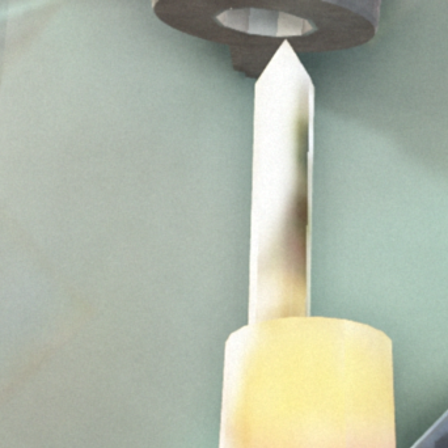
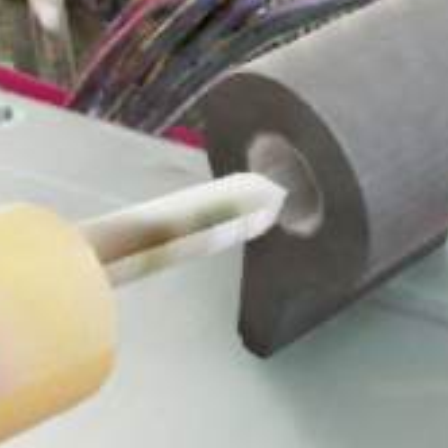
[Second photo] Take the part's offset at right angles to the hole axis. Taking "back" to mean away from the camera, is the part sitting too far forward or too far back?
too far forward

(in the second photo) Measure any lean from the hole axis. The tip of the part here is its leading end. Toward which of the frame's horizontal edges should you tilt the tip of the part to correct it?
Toward the top edge

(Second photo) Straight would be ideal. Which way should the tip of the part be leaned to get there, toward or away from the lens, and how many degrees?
Toward the lens, 18°
